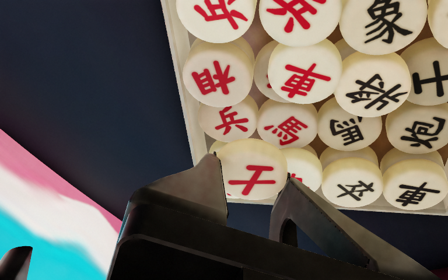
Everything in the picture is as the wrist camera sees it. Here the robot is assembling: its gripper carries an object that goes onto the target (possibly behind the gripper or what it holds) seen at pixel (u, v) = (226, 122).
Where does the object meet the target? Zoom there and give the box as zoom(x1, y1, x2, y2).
zoom(160, 50, 390, 280)
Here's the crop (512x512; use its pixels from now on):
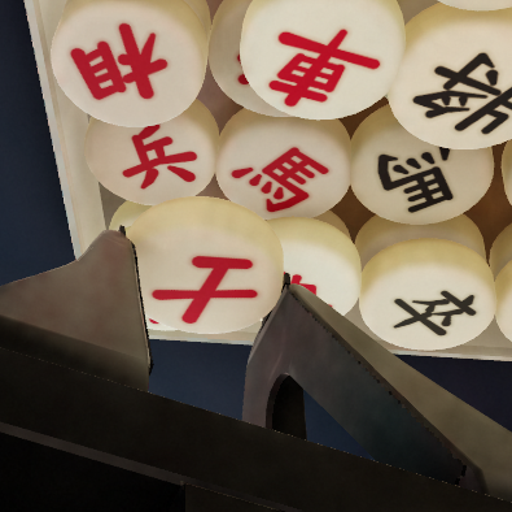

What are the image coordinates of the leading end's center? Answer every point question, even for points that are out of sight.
[204, 246]

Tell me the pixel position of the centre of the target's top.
[148, 160]

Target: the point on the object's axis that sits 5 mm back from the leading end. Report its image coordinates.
[201, 269]

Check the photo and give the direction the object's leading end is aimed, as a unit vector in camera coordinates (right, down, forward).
[0.13, -0.71, 0.69]

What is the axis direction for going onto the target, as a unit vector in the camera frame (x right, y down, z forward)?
[0.15, -0.69, 0.71]

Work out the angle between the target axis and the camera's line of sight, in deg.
42 degrees

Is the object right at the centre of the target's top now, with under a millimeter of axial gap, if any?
No

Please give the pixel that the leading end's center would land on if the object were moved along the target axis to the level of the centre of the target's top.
[219, 138]

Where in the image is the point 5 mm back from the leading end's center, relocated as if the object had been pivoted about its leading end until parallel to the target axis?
[200, 268]

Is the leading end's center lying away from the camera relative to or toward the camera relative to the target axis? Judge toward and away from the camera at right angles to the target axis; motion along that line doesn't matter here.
Toward

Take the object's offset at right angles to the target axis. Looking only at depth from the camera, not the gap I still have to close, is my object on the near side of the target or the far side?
It's on the near side.

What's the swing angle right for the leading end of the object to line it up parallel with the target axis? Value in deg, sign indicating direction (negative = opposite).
1

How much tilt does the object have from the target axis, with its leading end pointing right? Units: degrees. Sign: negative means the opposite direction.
-1

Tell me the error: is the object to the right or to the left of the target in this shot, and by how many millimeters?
To the right, 12.6 millimeters

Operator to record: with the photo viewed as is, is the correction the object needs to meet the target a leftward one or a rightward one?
Leftward

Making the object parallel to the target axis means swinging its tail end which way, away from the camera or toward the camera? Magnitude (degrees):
Toward, 2 degrees

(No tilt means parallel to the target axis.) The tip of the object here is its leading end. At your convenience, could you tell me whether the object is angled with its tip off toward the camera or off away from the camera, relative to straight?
Toward
